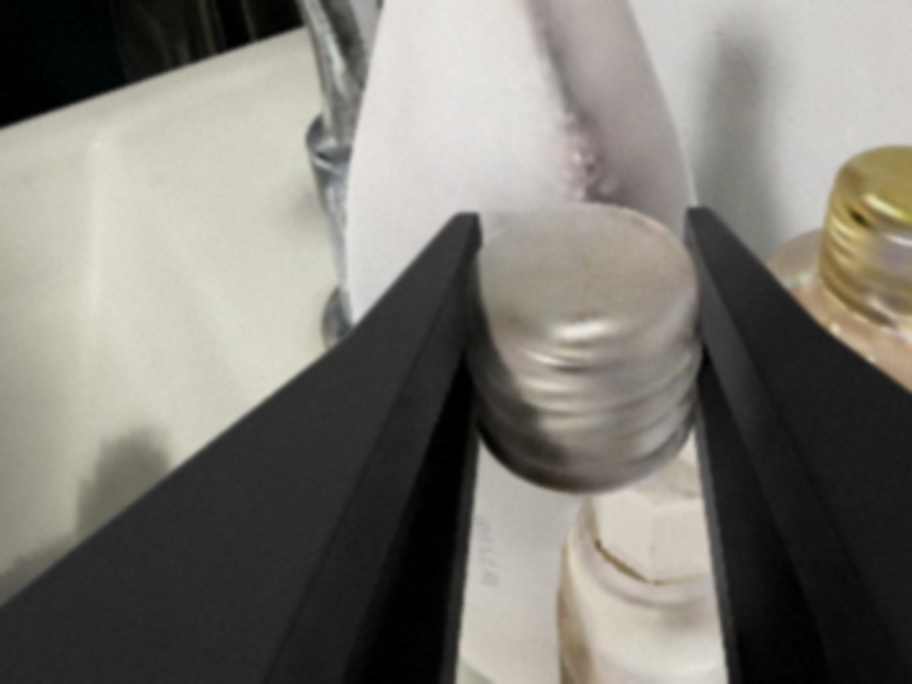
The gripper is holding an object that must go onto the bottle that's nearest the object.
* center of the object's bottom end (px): (584, 394)
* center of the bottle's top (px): (666, 443)
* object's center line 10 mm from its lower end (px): (584, 334)
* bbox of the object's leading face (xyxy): [471, 309, 695, 497]
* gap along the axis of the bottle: 1.87 cm
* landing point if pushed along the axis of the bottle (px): (586, 489)
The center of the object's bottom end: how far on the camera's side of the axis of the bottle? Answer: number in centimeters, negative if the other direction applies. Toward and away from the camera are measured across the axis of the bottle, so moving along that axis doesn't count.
0.70
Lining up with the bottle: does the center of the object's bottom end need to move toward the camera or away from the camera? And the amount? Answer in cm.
0.70 cm away
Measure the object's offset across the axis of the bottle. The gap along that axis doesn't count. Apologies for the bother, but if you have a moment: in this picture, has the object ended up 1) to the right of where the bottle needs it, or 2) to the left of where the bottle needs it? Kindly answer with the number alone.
2
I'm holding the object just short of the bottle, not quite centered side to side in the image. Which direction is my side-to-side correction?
Rightward.
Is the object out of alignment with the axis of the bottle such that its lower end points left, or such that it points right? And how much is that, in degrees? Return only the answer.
1° left
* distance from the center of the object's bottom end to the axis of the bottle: 1.25 cm
